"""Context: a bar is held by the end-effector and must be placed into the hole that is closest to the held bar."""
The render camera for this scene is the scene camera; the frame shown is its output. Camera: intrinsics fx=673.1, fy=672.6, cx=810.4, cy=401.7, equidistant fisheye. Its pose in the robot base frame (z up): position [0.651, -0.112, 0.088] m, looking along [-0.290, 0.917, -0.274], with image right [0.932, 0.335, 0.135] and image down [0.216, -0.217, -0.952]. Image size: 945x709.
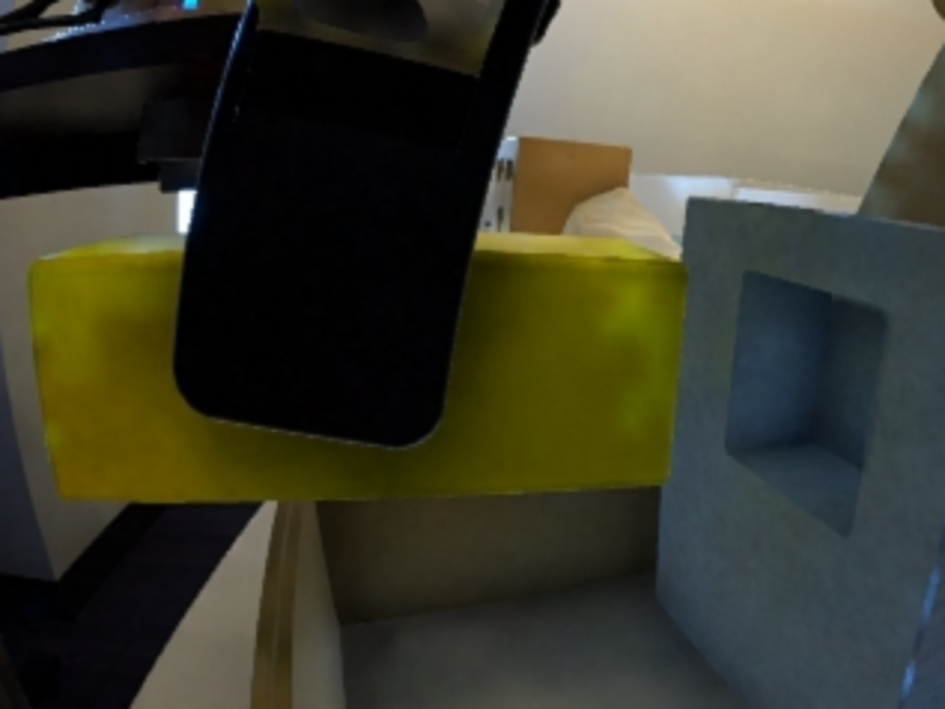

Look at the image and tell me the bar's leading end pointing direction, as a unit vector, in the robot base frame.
[0.65, 0.76, -0.01]

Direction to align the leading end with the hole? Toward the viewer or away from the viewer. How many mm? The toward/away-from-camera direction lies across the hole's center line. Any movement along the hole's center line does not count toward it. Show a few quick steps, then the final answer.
Leading end at (645, 349), hole at (791, 392)
Gap along the axis ≈ 18.2 mm
Pushed straight in, it lands at (788, 346)
Its miss has a component of 1.1 px away from the viewer
Scale that way ≈ 4.88 px/mm
Offset = 1.1 / 4.88 = 0.2 mm
Answer: Toward, 0.2 mm

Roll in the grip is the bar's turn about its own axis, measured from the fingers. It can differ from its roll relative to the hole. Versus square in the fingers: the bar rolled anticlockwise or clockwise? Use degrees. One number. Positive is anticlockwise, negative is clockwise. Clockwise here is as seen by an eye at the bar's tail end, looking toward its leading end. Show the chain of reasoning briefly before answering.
Across its leading end, its midline runs from (637, 443) to (655, 249)
Square in the fingers, that would run from (638, 444) to (654, 248)
So it's rolled about 2° clockwise
Answer: -2

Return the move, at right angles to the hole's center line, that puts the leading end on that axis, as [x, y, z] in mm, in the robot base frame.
[1.5, -1.0, -5.2]

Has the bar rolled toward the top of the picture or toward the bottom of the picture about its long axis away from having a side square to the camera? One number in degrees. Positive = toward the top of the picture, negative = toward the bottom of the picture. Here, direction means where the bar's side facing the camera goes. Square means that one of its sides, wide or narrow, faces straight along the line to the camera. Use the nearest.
-13

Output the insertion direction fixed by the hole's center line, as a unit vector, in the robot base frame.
[0.56, 0.83, 0.00]

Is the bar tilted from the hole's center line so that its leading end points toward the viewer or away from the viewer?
Toward

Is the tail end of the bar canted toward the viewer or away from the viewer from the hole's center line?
Away

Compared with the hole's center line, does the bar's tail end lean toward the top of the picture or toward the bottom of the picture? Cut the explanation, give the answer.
Up

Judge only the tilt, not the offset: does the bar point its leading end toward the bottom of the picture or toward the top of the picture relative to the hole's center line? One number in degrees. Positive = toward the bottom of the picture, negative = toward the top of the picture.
+2

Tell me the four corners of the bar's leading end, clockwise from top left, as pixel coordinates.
(627, 239), (694, 262), (672, 488), (612, 409)

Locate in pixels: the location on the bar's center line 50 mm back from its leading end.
(169, 350)

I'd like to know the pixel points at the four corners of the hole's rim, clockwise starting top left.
(743, 268), (889, 309), (850, 542), (723, 450)

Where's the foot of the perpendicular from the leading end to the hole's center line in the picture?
(648, 401)

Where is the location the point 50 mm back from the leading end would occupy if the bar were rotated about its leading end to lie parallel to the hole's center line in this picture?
(151, 372)
